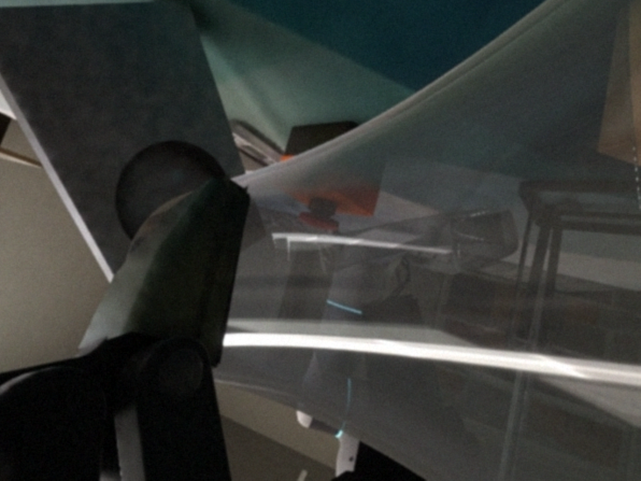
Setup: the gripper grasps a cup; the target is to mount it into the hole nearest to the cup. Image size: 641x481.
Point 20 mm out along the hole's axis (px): [195, 202]
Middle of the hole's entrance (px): [180, 200]
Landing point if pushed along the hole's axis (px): [150, 249]
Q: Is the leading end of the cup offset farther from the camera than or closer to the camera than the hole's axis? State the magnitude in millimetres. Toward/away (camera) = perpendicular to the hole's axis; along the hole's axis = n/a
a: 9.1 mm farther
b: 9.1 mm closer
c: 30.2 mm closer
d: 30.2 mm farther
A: b
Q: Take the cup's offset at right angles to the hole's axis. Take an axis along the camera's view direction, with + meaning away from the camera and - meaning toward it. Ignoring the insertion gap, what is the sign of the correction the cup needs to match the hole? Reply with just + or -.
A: +
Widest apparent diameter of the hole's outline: 119 px
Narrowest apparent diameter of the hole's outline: 116 px
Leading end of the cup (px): [214, 276]
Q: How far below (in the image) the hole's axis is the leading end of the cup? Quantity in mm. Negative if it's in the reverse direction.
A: 32.0
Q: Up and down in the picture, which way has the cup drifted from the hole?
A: Down
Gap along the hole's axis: 75.2 mm
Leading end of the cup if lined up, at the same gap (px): [251, 207]
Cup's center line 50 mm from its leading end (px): [303, 275]
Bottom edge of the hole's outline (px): [164, 258]
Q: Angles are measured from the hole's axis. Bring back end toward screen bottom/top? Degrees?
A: Toward screen bottom, 12.6°
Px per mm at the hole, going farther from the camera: 1.6
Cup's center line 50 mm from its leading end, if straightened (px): [297, 312]
